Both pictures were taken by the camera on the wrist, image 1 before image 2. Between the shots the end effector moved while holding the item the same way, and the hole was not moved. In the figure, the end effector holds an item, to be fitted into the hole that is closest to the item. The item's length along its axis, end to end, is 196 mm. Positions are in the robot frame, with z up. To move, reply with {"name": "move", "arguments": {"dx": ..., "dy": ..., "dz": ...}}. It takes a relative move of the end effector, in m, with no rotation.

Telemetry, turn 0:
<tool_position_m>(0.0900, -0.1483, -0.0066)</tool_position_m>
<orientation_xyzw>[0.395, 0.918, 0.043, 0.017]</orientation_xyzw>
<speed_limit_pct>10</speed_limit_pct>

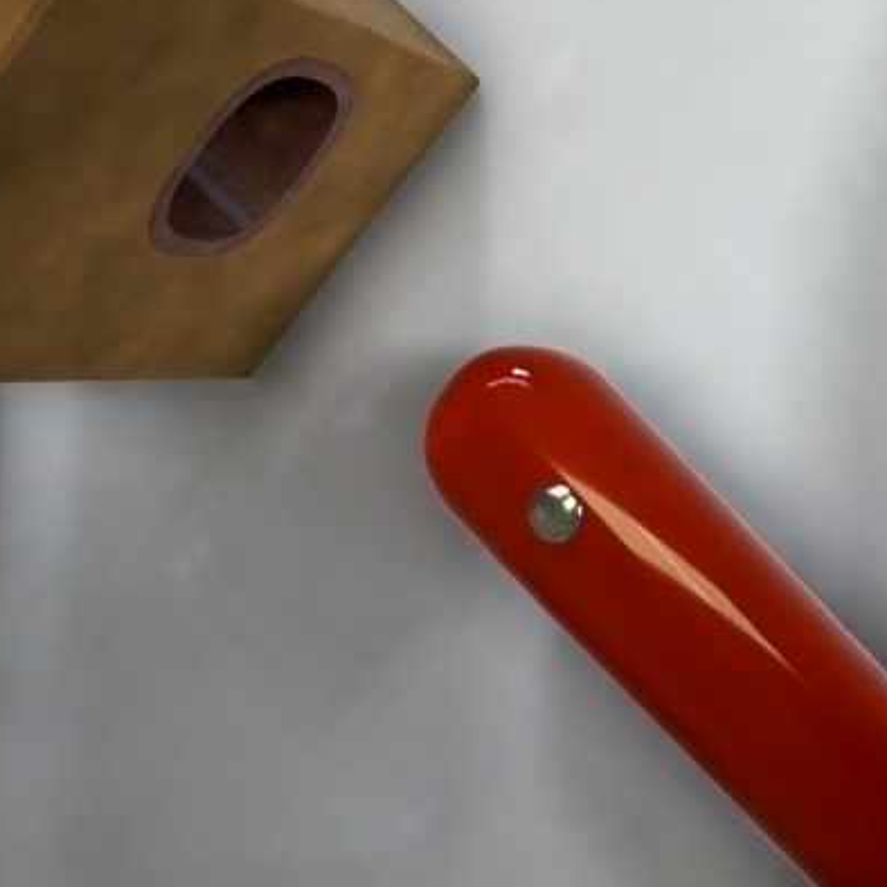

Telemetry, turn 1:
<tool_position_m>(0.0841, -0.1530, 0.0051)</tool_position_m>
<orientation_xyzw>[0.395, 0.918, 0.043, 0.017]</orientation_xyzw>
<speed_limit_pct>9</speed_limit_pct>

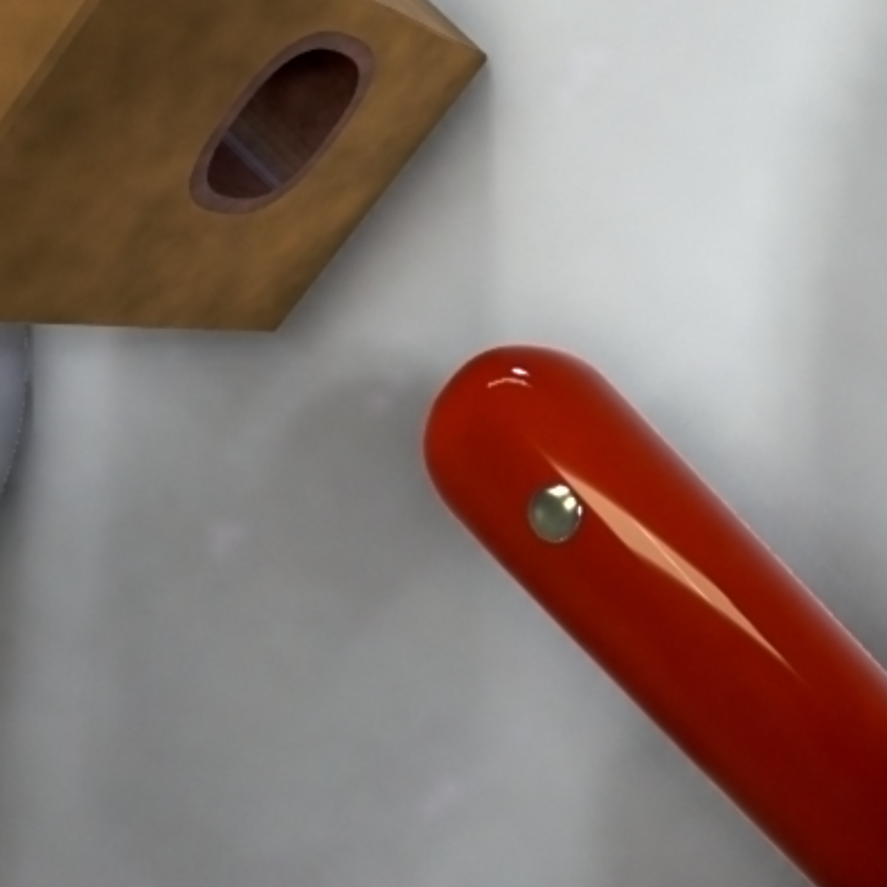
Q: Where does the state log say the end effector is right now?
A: (0.0841, -0.1530, 0.0051)
